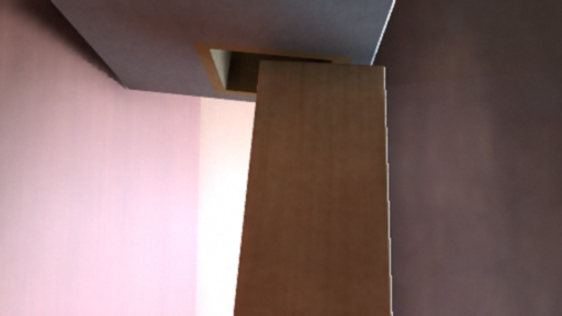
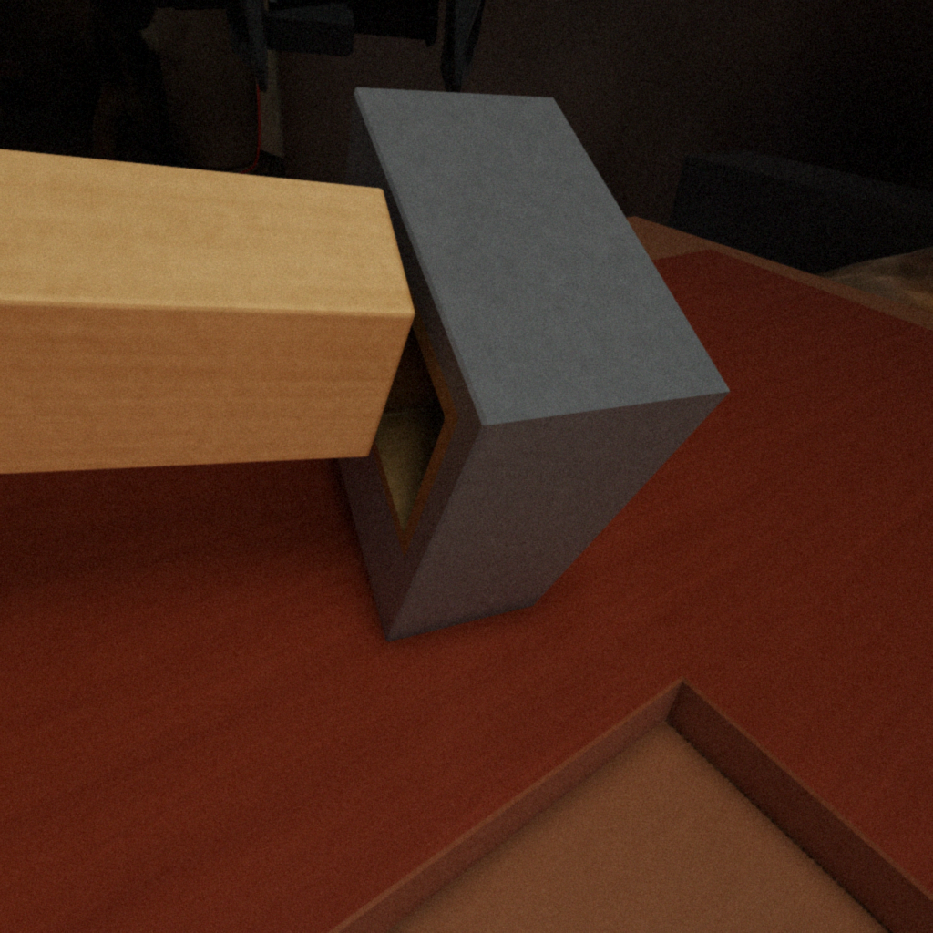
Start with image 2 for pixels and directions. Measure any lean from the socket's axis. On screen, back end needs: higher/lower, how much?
Lower, 6°

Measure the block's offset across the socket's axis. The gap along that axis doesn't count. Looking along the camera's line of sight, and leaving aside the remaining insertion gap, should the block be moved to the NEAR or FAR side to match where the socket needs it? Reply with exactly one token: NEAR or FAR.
FAR

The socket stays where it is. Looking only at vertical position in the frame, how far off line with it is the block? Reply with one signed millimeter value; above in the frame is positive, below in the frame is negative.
+15.3 mm
